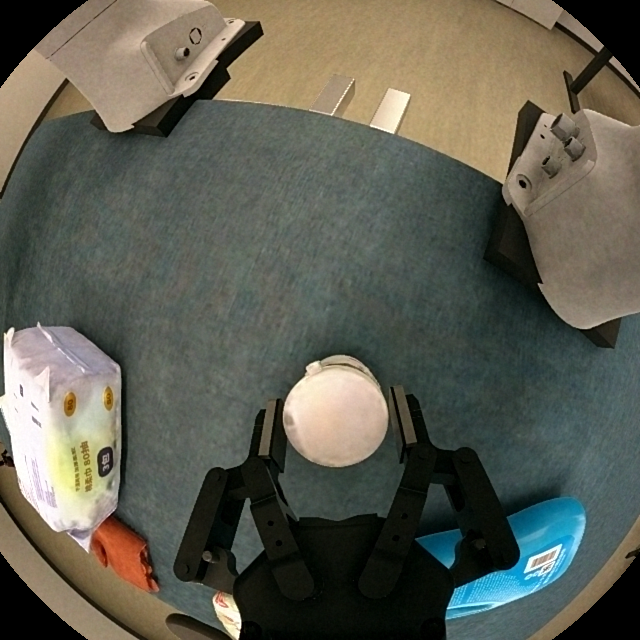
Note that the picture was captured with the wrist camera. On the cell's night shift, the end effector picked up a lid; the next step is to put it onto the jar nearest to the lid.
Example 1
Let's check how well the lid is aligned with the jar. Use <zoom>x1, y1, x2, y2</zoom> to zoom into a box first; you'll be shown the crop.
<zoom>240, 300, 410, 470</zoom>
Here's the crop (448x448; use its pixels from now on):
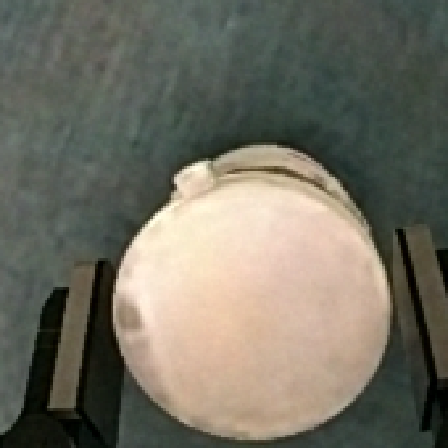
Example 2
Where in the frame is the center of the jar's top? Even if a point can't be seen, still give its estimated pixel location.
[259, 274]
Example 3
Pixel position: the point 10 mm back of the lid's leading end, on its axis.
[251, 313]
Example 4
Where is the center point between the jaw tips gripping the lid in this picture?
[254, 278]
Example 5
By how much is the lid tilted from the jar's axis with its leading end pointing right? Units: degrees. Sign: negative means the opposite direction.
2
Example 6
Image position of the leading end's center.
[254, 298]
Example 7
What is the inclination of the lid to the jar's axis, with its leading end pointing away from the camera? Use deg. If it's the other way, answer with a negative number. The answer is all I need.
2
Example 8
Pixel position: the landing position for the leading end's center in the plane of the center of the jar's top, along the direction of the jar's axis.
[255, 284]
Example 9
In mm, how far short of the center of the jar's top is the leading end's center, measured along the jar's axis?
9.4 mm
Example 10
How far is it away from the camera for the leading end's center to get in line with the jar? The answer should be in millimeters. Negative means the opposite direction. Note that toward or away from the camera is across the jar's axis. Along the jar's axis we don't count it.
-2.5
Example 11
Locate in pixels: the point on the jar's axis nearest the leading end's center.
[258, 287]
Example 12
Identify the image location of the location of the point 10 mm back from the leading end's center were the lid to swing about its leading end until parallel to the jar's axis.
[253, 315]
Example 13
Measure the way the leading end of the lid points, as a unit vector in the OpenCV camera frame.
[0.11, 0.04, 0.99]
